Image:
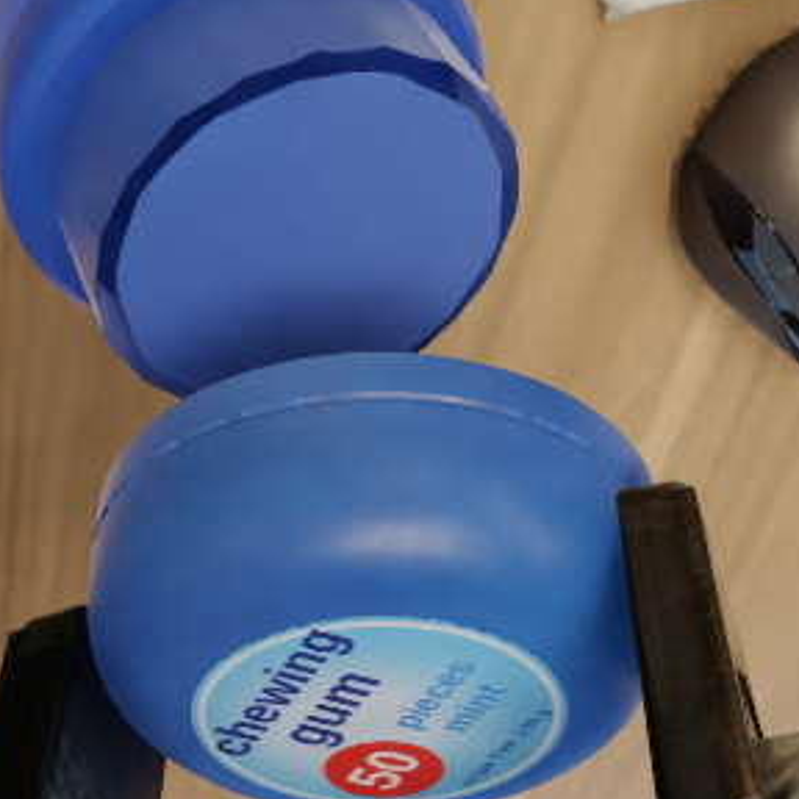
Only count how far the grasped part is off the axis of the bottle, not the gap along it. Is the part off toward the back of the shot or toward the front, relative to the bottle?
Toward the back
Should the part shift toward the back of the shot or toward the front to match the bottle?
Toward the front
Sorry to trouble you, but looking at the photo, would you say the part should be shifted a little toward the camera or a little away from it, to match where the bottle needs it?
toward
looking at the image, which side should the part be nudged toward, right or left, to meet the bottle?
right
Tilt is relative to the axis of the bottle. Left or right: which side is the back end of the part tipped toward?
Left
